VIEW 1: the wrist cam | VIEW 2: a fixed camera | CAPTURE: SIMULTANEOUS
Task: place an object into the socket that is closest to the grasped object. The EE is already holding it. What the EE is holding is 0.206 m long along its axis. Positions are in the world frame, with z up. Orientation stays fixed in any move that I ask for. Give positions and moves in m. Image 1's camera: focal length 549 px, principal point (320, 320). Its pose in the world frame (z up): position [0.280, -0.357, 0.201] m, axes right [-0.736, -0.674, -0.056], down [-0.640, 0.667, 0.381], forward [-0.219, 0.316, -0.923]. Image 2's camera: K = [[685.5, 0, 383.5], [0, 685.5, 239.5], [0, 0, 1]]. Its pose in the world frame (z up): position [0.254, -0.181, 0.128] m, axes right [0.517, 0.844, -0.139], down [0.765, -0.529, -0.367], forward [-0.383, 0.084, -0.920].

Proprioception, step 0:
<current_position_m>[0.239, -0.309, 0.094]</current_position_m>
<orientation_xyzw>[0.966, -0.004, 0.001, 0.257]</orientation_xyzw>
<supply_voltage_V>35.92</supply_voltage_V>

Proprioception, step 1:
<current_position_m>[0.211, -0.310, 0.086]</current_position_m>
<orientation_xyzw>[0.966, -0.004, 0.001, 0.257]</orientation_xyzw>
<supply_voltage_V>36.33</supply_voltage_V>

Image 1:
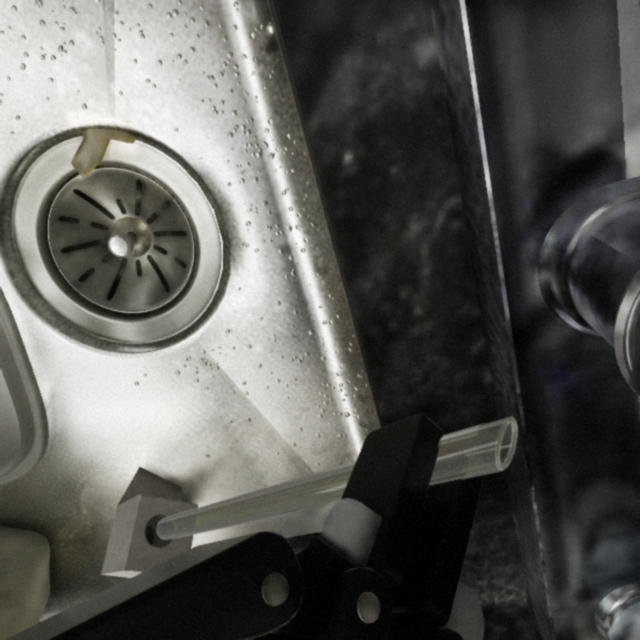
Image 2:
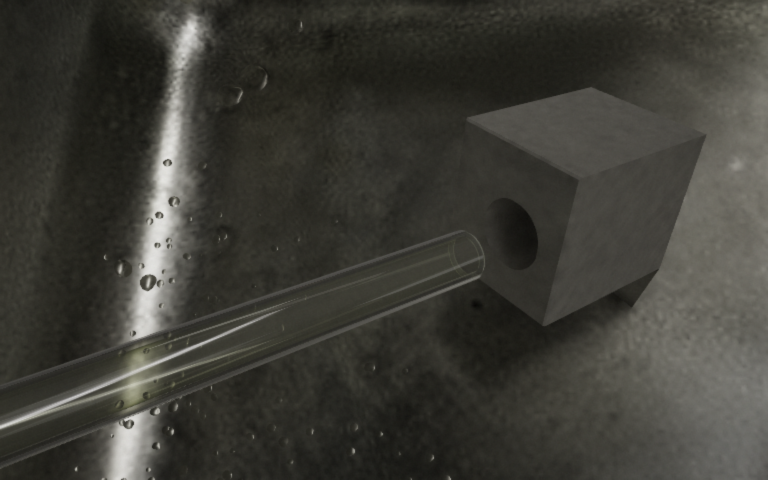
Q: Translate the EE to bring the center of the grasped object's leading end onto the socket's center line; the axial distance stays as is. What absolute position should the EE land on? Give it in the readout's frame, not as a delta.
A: [0.210, -0.311, 0.085]
